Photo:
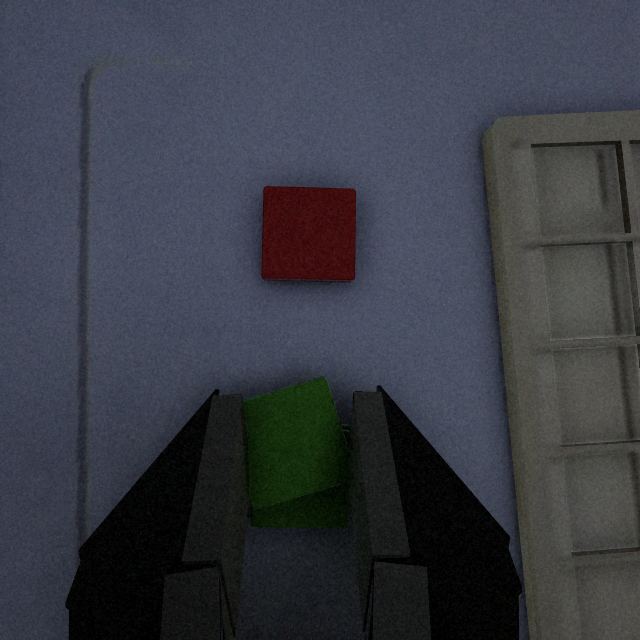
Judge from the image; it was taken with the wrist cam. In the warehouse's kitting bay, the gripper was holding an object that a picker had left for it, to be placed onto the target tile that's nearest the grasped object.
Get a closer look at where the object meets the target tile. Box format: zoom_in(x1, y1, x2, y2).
zoom_in(120, 290, 410, 580)
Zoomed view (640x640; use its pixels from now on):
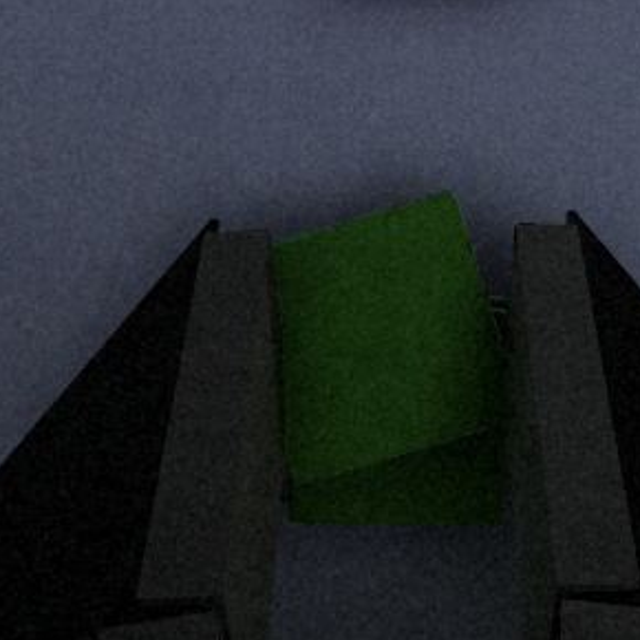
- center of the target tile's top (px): [399, 416]
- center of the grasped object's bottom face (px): [373, 332]
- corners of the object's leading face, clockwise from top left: [220, 256], [453, 186], [522, 407], [295, 474]
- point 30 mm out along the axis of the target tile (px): [402, 491]
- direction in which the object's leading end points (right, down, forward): [-0.02, -0.15, 0.99]
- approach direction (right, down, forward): [-0.05, 0.07, 1.00]
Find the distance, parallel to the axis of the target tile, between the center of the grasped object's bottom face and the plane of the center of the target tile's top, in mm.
Can't tell exactly from nearly end-on: about 11 to 27 mm. A look from the side would help.
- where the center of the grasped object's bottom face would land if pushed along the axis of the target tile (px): [374, 310]
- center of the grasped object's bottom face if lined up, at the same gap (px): [400, 453]
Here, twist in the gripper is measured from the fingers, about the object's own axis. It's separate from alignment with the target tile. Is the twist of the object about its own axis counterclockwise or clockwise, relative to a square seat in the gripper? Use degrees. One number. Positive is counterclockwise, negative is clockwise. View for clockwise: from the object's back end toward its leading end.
16
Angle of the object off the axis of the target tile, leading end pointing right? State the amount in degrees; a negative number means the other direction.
1
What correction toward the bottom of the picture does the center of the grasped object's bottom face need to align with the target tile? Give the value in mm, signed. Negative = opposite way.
13
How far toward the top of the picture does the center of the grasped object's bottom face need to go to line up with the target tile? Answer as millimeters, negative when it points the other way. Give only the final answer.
-13
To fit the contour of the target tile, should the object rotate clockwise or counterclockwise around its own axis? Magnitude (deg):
clockwise, 19°
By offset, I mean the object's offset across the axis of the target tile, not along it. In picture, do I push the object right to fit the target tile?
Yes
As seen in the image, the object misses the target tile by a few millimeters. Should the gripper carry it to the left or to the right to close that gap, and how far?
To the right, 3 mm
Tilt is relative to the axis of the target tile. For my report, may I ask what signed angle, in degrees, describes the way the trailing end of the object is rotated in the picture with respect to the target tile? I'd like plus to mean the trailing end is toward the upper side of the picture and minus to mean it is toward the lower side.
-13°
